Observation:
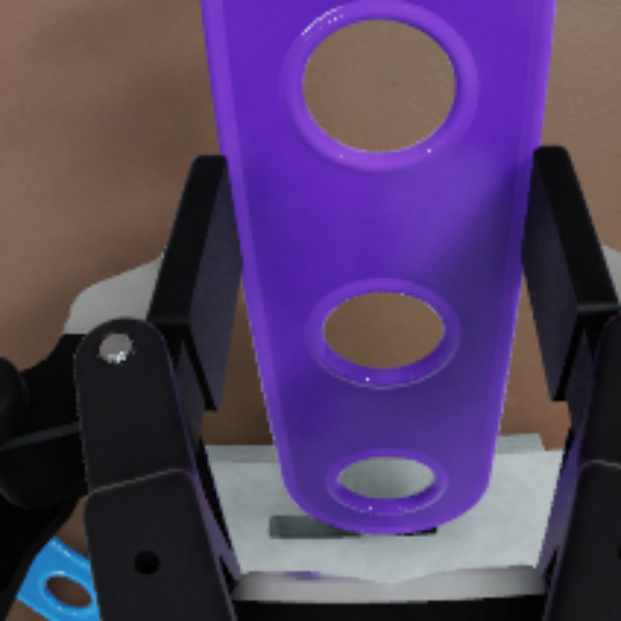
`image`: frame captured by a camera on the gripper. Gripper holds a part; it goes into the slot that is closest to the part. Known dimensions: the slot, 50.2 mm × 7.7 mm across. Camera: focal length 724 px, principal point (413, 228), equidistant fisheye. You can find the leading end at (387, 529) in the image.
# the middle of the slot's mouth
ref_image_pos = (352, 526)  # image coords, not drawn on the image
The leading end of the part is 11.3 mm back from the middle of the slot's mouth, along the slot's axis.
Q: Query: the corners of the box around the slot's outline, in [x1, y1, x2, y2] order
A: [267, 511, 438, 538]
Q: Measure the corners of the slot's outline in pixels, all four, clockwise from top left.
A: (268, 515), (437, 511), (438, 534), (267, 538)
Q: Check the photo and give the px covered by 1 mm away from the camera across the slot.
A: 3.0
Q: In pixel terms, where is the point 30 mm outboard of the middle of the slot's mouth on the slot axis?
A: (344, 477)
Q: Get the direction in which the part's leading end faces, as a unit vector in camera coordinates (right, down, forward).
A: [-0.02, 0.80, 0.60]
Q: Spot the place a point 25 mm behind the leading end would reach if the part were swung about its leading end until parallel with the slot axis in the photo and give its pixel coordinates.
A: (384, 487)
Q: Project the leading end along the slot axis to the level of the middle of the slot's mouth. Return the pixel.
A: (389, 545)
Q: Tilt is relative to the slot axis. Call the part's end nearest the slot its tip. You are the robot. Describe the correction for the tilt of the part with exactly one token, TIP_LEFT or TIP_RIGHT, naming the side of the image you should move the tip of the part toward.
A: TIP_RIGHT
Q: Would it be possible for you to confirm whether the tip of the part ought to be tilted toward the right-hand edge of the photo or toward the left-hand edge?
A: It ought to be tilted toward the right-hand edge.
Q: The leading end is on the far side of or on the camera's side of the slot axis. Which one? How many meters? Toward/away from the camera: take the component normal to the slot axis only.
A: camera's side, 0.008 m
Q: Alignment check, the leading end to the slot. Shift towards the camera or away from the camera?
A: away
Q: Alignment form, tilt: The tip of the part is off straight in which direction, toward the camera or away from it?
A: The tip is off straight by 4.3° toward the camera.
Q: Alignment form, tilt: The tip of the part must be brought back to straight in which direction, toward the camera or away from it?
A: The tip must be brought back 4.3° away from the camera.
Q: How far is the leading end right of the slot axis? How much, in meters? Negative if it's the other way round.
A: 0.010
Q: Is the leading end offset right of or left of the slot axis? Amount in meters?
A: right, 0.010 m
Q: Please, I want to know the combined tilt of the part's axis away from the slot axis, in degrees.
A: 4.6 degrees
